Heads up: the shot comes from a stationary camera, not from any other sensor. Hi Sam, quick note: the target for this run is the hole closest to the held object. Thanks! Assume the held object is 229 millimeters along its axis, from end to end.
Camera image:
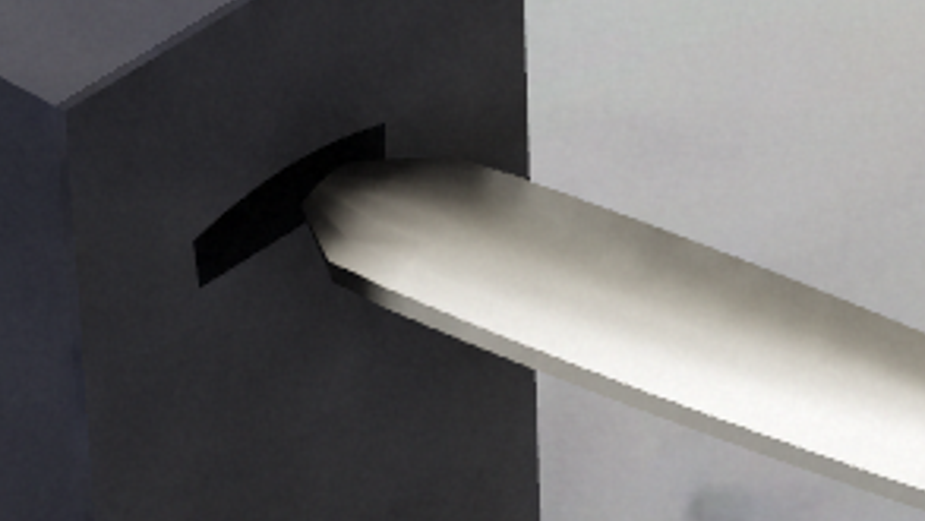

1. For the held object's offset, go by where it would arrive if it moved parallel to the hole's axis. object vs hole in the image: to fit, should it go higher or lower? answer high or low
low
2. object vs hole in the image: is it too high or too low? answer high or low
high
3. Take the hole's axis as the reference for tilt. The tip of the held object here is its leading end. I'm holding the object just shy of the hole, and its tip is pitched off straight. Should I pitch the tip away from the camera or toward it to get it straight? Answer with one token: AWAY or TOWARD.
AWAY
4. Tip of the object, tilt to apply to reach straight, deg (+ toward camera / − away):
-7.1°
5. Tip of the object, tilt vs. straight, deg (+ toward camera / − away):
7.1°
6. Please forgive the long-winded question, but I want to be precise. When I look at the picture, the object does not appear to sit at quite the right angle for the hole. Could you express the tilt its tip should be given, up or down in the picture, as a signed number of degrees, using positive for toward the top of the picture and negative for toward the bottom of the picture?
+6.1°
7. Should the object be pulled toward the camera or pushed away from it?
pushed
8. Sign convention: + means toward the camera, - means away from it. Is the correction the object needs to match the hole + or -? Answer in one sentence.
The correction is -.
